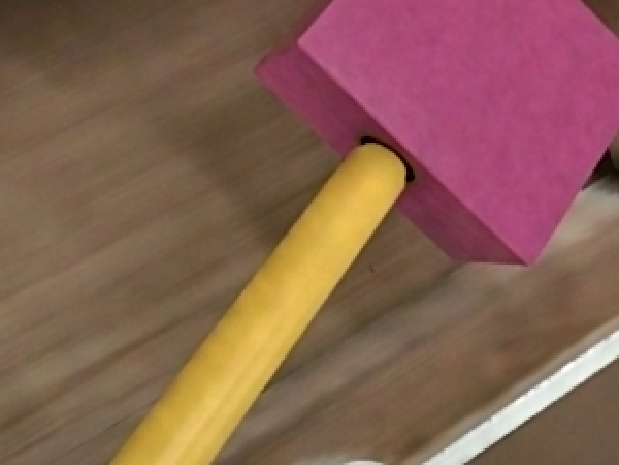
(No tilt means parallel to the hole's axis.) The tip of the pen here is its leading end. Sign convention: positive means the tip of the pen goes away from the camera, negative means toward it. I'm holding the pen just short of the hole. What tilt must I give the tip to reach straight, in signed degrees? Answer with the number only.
-8
